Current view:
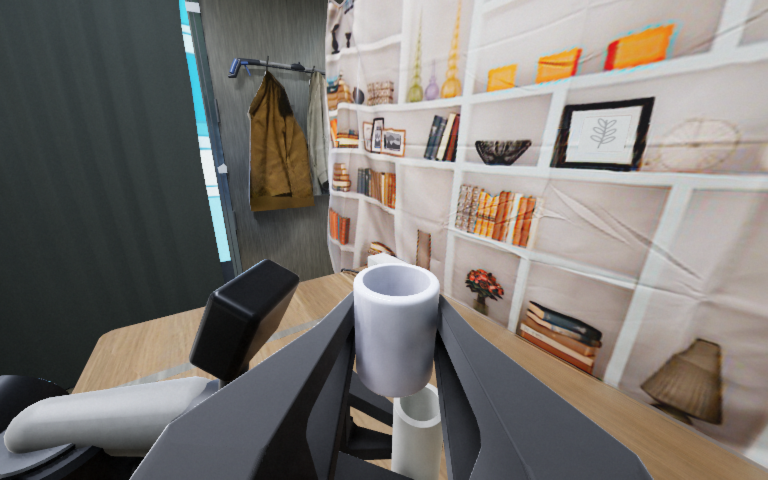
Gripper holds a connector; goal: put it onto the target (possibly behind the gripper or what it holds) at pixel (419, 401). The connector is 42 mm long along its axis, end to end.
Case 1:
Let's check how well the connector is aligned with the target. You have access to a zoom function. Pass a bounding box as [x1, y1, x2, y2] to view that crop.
[260, 160, 580, 480]
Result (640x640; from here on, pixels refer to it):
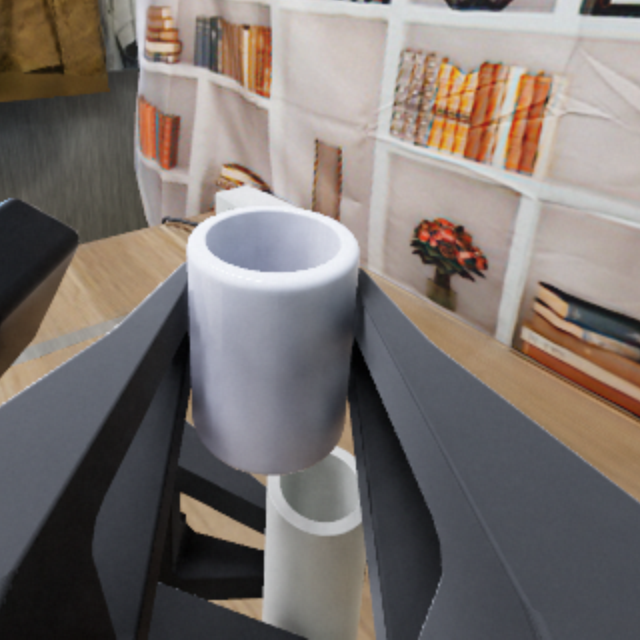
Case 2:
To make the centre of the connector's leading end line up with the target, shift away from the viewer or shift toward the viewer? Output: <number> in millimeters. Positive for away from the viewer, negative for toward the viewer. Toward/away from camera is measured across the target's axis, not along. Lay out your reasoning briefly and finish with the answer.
Bottom at [268, 411], target at [319, 483]
Gap along the axis ≈ 28.0 mm
Pushed straight on, it lands at [265, 507]
Its miss has a component of 30.4 px toward the viewer
Scale that way ≈ 3.75 px/mm
Offset = 30.4 / 3.75 = 8.1 mm
Answer: +8.1
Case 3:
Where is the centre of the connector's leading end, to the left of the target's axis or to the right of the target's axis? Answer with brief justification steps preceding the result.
Bottom at [268, 411], target at [319, 483]
Gap along the axis ≈ 28.0 mm
Pushed straight on, it lands at [265, 507]
Its miss has a component of 53.1 px to the left
Scale that way ≈ 4.18 px/mm
Offset = 53.1 / 4.18 = 12.7 mm
Answer: Left
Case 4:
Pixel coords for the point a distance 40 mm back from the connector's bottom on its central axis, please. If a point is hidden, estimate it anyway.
[272, 247]
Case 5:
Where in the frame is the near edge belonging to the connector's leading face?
[260, 478]
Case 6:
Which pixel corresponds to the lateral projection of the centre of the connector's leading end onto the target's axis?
[326, 390]
